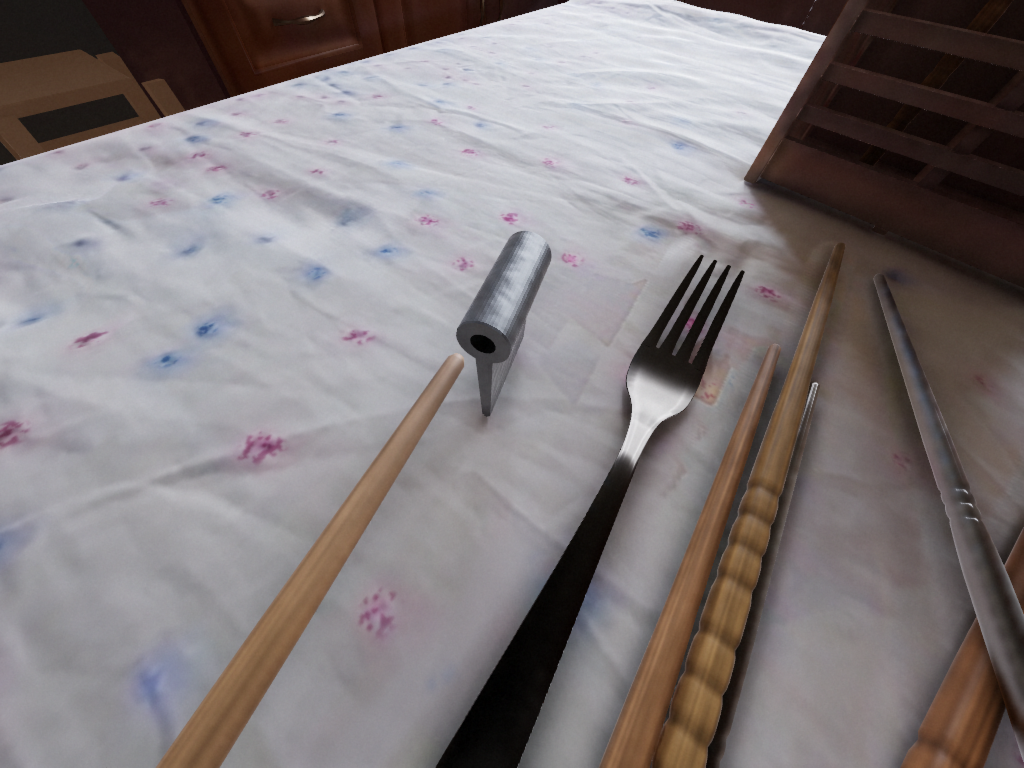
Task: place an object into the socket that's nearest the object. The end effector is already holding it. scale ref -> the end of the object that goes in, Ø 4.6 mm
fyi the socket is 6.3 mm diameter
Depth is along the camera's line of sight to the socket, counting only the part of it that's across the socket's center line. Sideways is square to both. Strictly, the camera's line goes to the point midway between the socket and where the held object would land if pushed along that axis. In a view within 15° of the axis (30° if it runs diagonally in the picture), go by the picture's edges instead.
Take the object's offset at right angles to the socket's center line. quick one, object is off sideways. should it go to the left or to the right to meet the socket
to the right

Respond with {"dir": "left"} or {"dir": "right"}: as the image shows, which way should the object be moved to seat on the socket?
{"dir": "right"}

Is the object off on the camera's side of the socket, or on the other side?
the camera's side

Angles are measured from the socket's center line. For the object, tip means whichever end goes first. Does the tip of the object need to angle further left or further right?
Further left
